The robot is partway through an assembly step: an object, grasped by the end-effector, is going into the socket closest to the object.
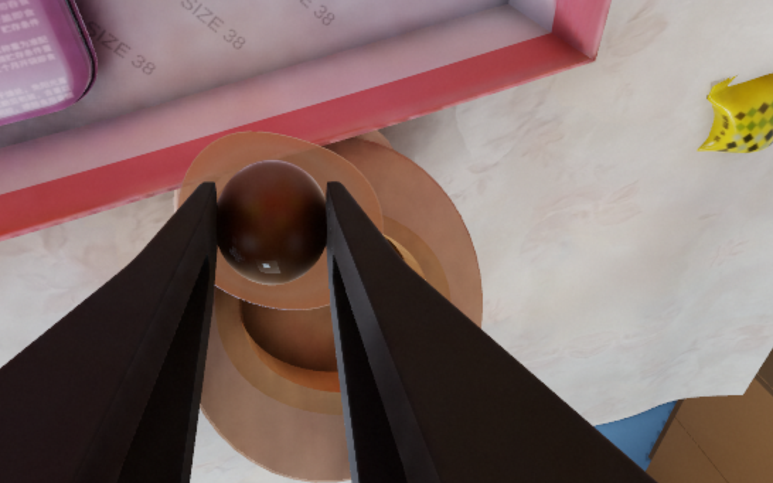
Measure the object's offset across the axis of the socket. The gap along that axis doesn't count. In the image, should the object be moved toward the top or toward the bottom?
Bottom

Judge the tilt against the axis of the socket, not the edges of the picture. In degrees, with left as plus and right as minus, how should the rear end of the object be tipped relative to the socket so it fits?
-11°

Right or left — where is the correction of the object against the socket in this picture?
Right

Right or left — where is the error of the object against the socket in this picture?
Left

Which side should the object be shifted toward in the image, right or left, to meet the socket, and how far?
Right, 17.5 mm

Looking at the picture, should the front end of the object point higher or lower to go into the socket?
higher
